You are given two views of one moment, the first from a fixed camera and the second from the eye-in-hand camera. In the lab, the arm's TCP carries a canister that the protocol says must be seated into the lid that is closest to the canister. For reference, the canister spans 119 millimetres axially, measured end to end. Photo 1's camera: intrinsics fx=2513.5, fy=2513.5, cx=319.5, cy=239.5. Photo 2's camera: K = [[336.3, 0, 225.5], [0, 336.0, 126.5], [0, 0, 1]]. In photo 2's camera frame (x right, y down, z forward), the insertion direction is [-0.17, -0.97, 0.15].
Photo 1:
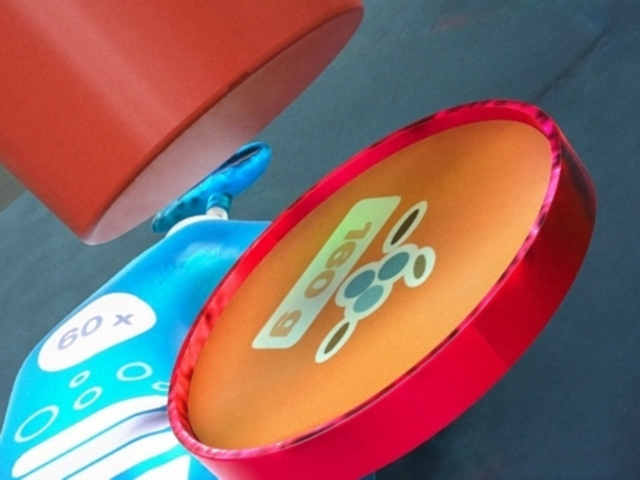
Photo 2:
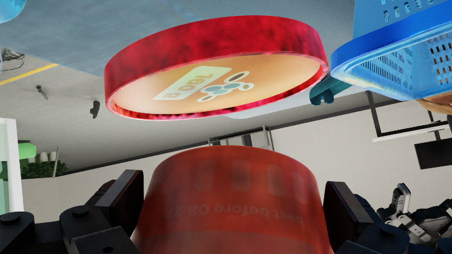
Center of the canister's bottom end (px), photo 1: (228, 128)
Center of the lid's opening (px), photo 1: (357, 271)
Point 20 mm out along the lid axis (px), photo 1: (306, 212)
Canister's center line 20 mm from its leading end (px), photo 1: (171, 62)
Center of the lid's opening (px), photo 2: (219, 95)
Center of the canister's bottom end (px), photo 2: (233, 185)
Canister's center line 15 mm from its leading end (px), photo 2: (232, 213)
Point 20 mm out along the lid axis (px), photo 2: (225, 131)
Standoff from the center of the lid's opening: 48.4 mm
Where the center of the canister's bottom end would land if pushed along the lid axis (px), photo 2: (218, 96)
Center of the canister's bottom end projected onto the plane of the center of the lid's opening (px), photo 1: (355, 274)
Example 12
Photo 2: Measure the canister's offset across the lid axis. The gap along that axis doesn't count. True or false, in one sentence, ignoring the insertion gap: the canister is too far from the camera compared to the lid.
True, it is too far from the camera.
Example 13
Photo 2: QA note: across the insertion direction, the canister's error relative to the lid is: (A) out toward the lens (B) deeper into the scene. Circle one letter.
B
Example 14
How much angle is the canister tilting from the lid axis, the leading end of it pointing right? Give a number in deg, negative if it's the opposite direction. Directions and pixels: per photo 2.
11
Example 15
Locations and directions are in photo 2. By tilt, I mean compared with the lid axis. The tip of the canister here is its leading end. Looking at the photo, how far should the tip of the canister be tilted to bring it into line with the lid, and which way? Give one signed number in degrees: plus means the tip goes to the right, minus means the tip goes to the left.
-11°
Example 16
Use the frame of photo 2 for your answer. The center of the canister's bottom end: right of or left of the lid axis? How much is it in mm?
0.5 mm left
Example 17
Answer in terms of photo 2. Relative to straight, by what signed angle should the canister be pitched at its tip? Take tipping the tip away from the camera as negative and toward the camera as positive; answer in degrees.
+27°
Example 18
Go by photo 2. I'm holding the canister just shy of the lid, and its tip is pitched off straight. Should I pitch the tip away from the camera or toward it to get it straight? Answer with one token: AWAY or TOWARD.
TOWARD
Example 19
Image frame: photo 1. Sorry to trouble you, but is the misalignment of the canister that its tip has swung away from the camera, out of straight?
No
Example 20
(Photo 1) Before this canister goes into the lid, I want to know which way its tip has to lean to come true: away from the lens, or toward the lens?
Away from the lens
